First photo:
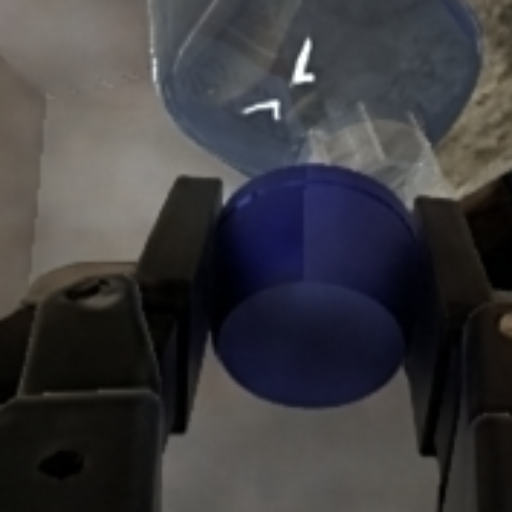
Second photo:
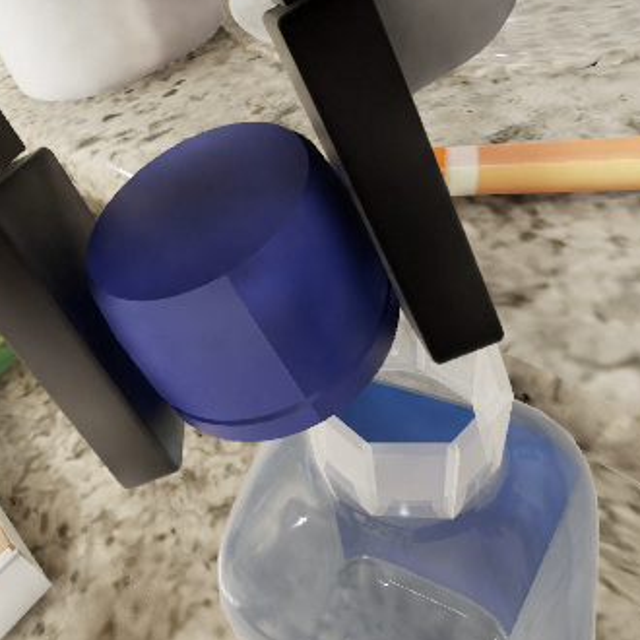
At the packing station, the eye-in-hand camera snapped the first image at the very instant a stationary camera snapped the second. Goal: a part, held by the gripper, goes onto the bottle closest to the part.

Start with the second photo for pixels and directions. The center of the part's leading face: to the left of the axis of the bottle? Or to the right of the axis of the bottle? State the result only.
Left
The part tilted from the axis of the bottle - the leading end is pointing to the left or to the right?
Right
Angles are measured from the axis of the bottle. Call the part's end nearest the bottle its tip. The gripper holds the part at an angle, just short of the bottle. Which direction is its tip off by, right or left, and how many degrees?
Right, 12.3 degrees
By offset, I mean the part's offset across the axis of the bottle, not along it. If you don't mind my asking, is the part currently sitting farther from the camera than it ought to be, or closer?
farther
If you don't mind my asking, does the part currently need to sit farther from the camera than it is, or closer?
closer
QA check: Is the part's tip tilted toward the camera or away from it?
The tip is tilted 1.7° away from the camera.
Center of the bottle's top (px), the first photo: (385, 218)
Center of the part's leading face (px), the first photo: (316, 242)
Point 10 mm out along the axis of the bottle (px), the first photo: (401, 259)
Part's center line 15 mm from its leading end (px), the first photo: (312, 314)
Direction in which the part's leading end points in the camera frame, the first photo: [-0.01, -0.60, 0.80]
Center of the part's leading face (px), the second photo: (270, 323)
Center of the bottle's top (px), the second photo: (397, 363)
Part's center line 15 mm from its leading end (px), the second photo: (218, 244)
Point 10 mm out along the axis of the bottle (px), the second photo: (395, 312)
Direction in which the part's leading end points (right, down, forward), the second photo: [0.46, 0.66, 0.60]
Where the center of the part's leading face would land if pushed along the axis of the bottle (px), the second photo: (282, 365)
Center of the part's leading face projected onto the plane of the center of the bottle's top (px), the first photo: (305, 205)
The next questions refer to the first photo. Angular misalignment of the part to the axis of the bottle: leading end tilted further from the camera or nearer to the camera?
Further
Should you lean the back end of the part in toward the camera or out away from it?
away
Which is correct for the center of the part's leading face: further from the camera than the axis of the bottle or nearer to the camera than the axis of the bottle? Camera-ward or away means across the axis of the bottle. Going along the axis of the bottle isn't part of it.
Nearer
